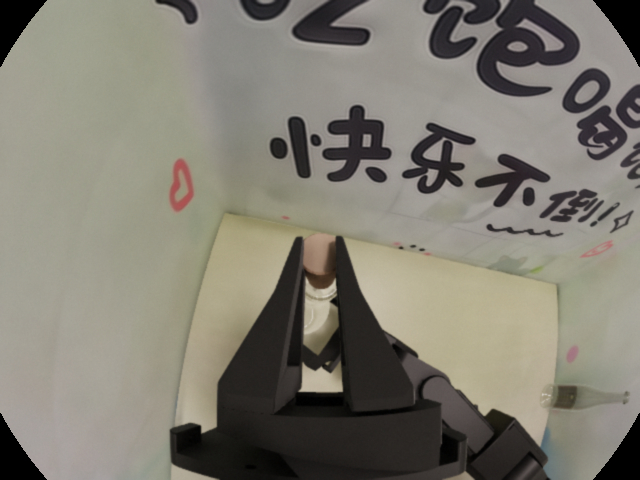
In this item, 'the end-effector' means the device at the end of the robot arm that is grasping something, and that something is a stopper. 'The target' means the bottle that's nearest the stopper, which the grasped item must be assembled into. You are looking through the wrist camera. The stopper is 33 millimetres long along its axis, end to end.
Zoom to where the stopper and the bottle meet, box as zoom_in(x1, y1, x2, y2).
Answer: zoom_in(280, 240, 380, 340)
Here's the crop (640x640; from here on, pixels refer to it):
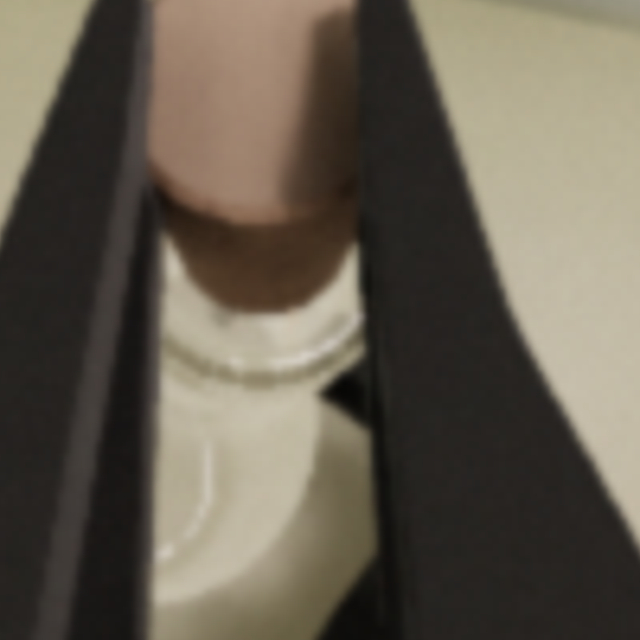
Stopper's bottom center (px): (262, 234)
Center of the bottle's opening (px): (260, 243)
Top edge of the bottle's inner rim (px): (260, 133)
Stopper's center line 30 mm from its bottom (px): (261, 98)
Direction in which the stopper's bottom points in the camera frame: [0.01, 0.49, 0.87]

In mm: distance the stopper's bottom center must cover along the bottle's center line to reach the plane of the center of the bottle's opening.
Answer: Hard to tell when looking along the axis: about 0 to 16 mm. A look from the side would help.
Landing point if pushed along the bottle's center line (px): (259, 240)

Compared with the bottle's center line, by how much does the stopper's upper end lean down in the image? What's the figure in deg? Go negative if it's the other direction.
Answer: -8

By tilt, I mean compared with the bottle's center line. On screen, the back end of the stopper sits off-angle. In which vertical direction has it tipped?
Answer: Up

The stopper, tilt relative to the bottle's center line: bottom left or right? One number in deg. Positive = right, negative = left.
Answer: 8

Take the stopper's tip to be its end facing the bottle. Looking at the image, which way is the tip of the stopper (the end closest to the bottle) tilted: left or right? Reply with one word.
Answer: right

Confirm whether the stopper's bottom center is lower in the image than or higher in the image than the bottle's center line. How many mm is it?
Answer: 0 mm
